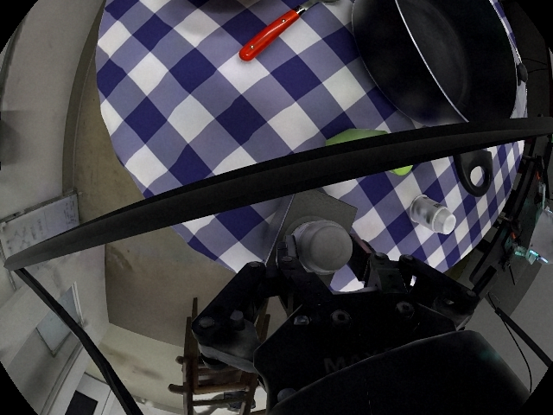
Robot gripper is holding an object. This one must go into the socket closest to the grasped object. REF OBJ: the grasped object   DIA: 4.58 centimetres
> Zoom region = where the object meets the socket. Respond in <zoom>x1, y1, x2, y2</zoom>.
<zoom>230, 180, 350, 300</zoom>
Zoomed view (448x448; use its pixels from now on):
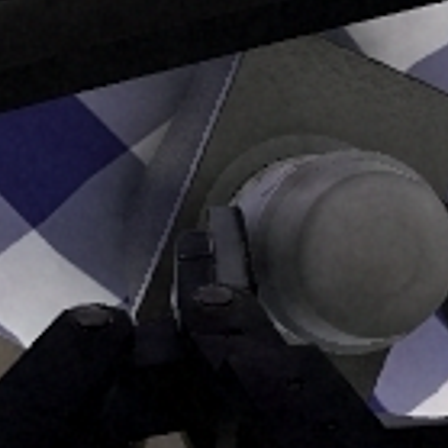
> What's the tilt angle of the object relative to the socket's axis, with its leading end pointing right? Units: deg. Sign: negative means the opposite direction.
5.2
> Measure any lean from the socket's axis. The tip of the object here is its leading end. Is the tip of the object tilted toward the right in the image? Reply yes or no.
yes
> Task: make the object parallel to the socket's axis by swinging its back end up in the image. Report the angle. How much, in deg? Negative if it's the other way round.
-1.3
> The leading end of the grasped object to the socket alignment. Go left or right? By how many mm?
Right, 2.2 mm
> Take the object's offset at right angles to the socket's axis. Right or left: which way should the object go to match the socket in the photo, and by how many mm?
Right, 2.2 mm
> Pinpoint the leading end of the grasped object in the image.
(310, 246)
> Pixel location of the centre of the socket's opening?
(305, 244)
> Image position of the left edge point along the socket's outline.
(217, 245)
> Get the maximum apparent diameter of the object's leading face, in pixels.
182 px
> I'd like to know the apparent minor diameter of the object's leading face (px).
177 px
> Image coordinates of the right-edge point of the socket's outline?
(389, 241)
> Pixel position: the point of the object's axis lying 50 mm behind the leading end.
(355, 252)
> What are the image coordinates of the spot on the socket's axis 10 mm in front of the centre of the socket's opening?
(315, 245)
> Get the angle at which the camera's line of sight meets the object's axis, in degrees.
9.9 degrees
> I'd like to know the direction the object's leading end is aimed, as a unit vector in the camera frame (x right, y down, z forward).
[0.00, 0.15, 0.99]
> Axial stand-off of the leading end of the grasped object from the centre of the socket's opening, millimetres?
Can't tell exactly when looking along the axis: probably 3 to 26 mm. A look from the side would settle it.
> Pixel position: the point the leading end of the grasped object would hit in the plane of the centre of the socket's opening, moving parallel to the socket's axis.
(297, 244)
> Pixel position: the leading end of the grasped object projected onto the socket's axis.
(318, 246)
